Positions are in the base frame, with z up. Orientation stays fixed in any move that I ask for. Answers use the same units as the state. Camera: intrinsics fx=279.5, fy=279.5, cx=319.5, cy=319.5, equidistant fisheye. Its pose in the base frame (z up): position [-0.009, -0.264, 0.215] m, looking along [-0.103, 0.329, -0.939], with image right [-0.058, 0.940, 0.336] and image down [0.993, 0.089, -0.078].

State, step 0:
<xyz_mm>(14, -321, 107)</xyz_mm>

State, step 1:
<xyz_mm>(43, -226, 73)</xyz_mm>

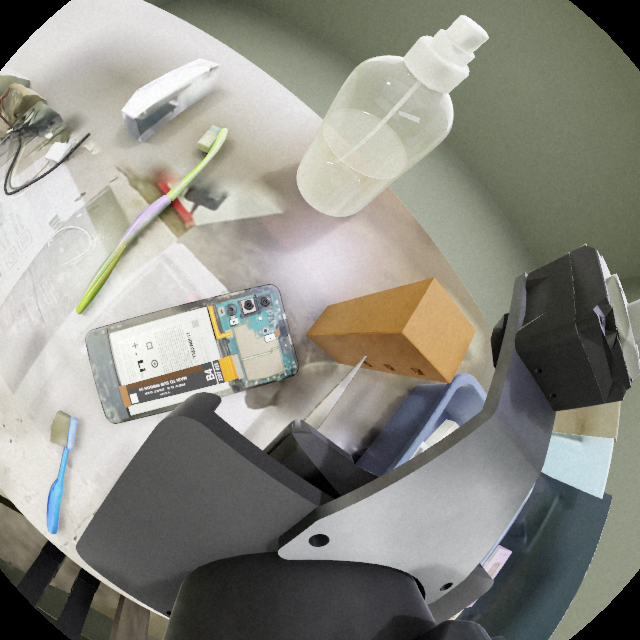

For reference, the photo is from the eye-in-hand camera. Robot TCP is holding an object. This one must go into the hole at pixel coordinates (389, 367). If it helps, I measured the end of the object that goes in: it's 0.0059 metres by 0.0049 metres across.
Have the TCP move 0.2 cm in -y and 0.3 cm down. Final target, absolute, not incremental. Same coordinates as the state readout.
(43, -228, 70)
